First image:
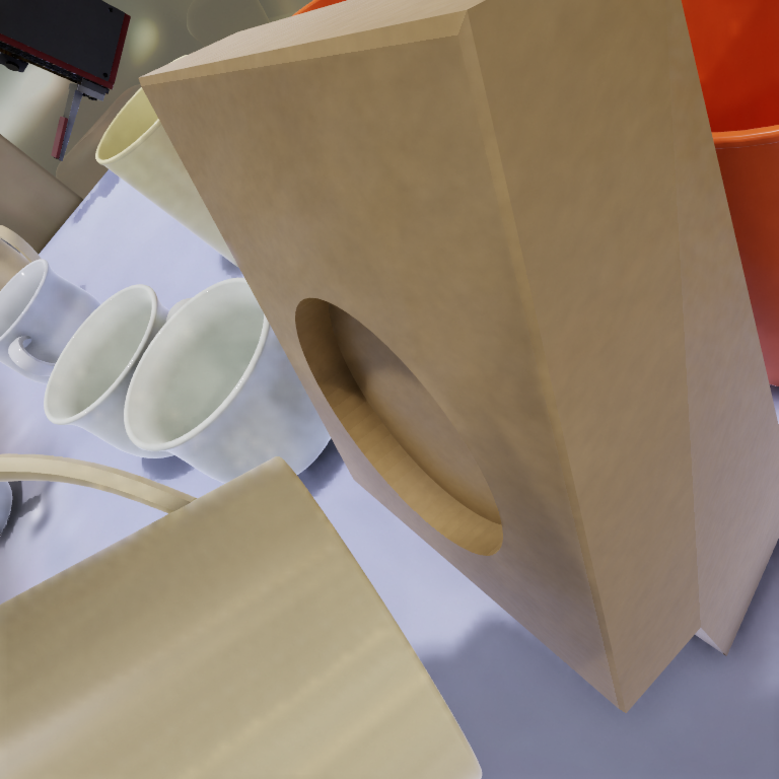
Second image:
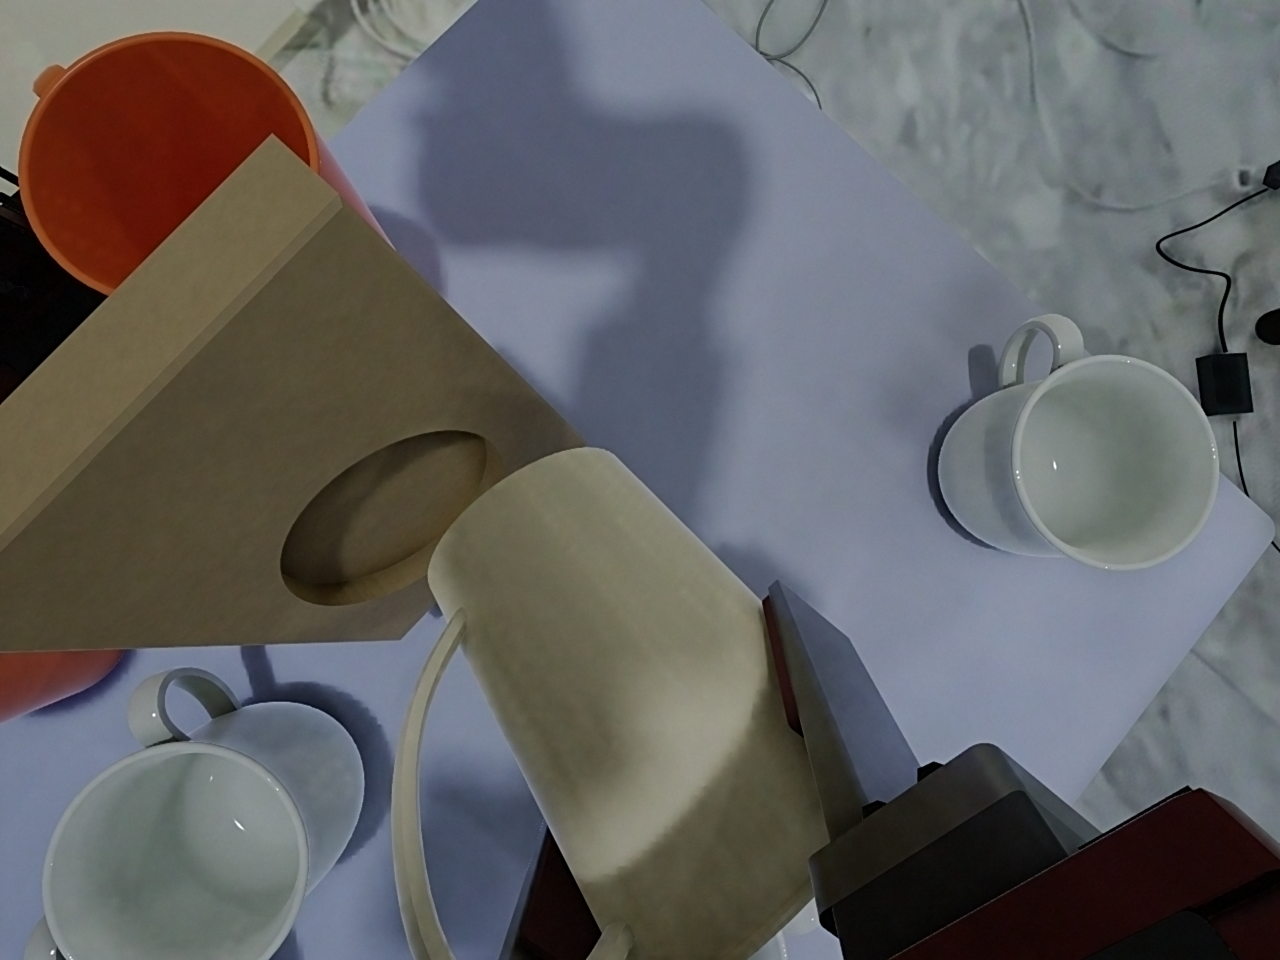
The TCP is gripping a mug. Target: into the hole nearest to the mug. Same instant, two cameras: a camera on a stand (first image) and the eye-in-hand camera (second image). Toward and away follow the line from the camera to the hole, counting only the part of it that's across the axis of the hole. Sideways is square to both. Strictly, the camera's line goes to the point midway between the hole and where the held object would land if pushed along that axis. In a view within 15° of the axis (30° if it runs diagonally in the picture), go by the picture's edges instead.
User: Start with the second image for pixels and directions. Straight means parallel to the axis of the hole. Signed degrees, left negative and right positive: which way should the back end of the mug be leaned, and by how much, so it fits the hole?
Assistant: +6°
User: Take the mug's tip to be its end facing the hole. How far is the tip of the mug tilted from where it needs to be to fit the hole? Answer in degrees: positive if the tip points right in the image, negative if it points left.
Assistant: +6°
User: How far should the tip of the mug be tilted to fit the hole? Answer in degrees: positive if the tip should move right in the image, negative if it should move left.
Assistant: -6°
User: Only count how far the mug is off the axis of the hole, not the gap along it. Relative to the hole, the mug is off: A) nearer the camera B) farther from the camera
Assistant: B
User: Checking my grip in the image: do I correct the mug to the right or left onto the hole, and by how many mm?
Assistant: Left, 27.1 mm
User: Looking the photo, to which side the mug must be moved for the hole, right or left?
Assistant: Left
